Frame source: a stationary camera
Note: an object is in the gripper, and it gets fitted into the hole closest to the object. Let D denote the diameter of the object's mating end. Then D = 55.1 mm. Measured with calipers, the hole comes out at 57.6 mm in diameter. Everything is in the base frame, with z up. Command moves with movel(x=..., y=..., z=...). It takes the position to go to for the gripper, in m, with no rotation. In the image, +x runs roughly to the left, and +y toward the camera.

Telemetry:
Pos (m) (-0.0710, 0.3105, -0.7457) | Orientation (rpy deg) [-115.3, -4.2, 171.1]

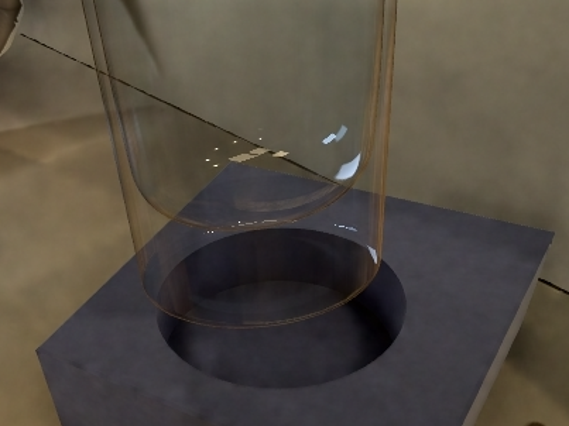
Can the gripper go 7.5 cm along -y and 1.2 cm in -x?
movel(x=-0.0830, y=0.2355, z=-0.7457)
